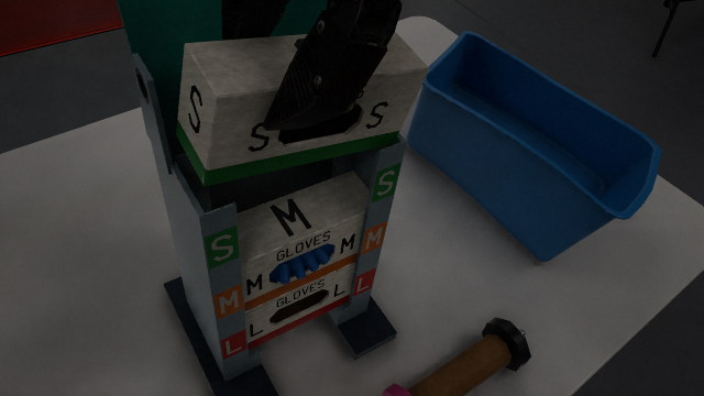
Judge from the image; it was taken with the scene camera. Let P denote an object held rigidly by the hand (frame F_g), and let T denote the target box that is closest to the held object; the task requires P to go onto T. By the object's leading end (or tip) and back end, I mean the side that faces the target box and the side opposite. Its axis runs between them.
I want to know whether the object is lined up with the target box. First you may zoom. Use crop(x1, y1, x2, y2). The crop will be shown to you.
crop(160, 0, 490, 330)
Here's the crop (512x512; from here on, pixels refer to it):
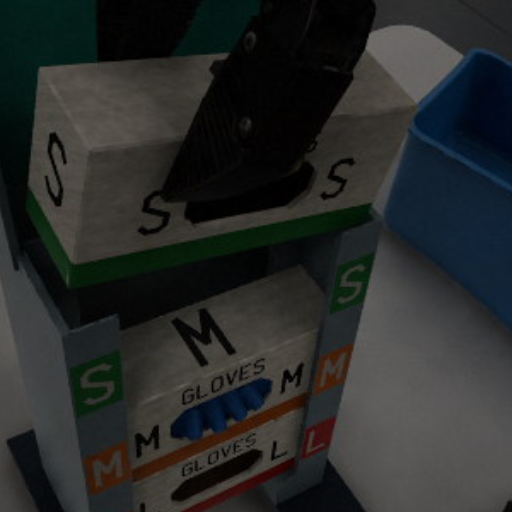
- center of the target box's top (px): x=203, y=336
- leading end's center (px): x=207, y=217
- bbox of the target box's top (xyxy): [46, 261, 347, 427]
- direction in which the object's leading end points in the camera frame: [-0.29, 0.65, 0.70]
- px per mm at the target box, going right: 2.1
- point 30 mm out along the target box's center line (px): x=204, y=295
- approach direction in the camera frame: [-0.10, 0.66, 0.74]
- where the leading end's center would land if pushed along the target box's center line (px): x=203, y=335
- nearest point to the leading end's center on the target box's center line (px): x=207, y=219

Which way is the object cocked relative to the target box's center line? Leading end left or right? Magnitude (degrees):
11° left

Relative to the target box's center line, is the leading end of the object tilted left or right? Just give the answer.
left
